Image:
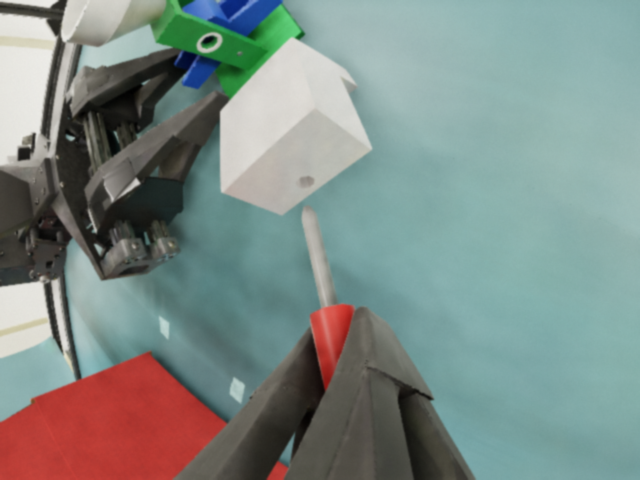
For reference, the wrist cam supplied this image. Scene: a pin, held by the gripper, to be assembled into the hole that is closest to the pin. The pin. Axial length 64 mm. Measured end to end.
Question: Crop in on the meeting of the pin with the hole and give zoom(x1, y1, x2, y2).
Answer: zoom(240, 170, 390, 320)
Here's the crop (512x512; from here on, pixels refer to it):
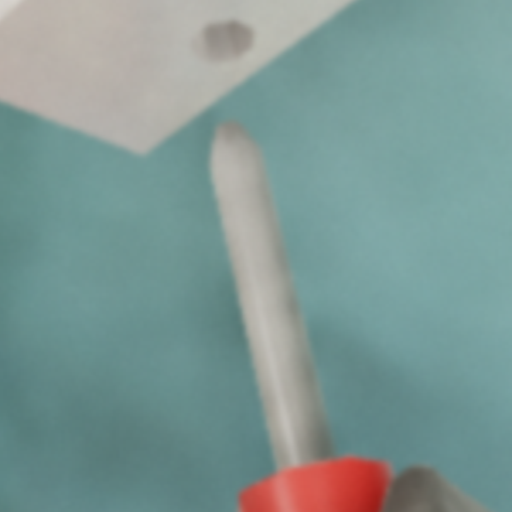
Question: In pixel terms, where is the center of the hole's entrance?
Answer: (222, 42)
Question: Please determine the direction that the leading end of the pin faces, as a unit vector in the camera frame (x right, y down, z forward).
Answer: [-0.21, -0.85, 0.49]
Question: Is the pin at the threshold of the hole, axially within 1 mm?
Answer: No
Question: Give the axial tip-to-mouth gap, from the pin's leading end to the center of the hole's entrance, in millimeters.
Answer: 7.2
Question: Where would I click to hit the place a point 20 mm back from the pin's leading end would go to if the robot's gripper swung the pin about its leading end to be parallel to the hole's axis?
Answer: (267, 303)
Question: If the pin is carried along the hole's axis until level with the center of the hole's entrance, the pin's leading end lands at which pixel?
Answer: (215, 70)
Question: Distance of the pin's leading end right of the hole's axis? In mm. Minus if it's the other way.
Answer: -1.3
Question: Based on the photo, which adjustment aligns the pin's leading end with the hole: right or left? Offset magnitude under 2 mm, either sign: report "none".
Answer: none
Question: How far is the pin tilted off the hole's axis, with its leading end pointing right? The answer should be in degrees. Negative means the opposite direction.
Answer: -1
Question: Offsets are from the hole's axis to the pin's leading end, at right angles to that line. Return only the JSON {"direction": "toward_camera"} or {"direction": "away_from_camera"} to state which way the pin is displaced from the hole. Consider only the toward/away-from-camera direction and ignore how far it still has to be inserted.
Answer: {"direction": "away_from_camera"}
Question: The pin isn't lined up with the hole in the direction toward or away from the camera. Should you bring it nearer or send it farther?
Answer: Nearer
